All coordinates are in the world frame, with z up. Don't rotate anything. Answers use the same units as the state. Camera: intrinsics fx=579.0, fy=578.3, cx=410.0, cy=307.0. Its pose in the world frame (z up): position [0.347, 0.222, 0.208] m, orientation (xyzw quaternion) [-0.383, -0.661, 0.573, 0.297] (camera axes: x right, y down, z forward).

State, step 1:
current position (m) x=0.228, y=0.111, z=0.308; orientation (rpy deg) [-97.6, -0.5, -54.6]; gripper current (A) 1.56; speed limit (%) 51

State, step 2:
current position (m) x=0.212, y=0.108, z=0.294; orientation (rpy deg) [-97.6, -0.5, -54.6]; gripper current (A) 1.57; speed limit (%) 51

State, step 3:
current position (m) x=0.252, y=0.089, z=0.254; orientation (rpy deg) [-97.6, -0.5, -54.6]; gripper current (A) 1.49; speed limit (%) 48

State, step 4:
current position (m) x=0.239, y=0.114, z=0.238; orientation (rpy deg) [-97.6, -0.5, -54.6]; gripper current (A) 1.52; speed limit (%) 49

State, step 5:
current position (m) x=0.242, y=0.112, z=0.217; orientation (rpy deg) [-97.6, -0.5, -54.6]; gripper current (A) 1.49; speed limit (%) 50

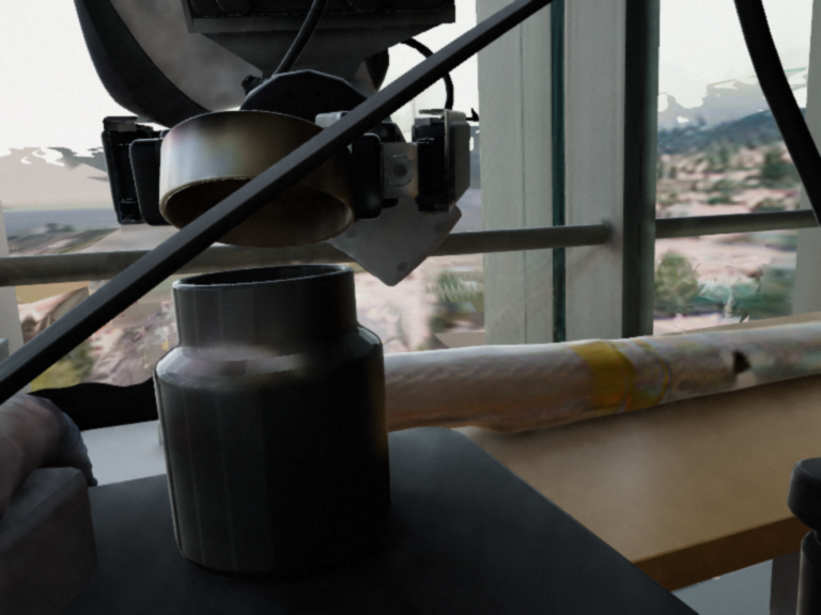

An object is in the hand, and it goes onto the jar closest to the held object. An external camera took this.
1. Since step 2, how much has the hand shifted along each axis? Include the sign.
x=0.030, y=0.004, z=-0.077

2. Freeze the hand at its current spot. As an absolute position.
x=0.242, y=0.112, z=0.217
